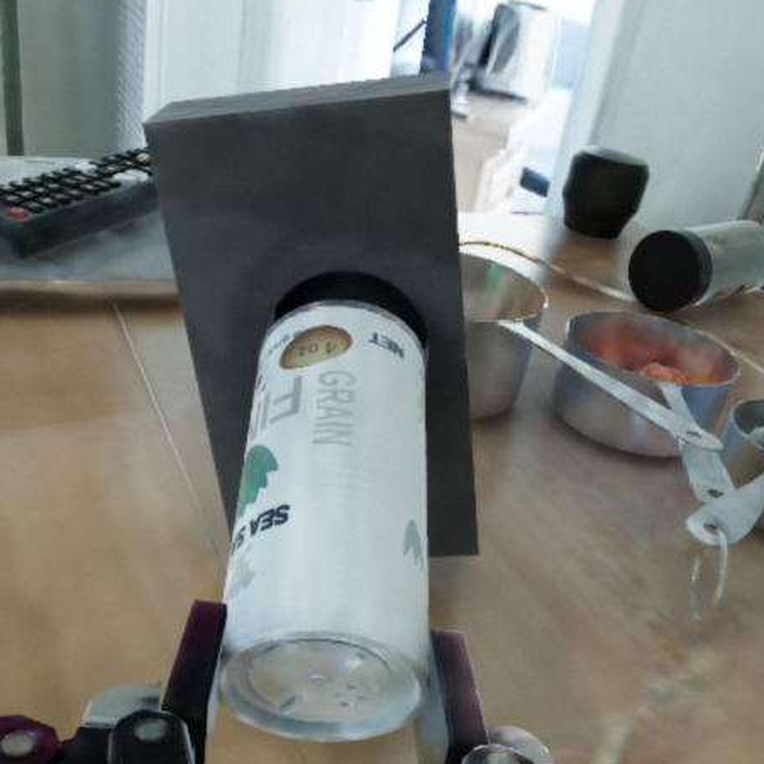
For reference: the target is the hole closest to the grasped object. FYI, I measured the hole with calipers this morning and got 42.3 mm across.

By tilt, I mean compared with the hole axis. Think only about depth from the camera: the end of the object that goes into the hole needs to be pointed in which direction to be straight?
Away from the camera
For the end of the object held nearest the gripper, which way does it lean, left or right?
right
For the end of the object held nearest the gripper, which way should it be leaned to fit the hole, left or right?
left
